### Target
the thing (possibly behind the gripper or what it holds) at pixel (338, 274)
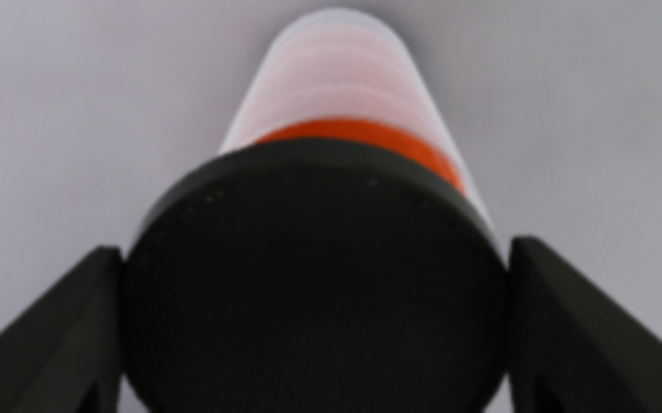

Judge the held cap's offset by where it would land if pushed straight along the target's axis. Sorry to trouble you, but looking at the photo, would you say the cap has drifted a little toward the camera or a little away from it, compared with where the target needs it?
toward
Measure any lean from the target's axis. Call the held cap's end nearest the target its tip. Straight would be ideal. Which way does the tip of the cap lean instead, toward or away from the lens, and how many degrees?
Toward the lens, 16.2°
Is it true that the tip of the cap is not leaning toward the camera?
No
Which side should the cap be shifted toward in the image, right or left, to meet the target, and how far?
Right, 3.1 mm
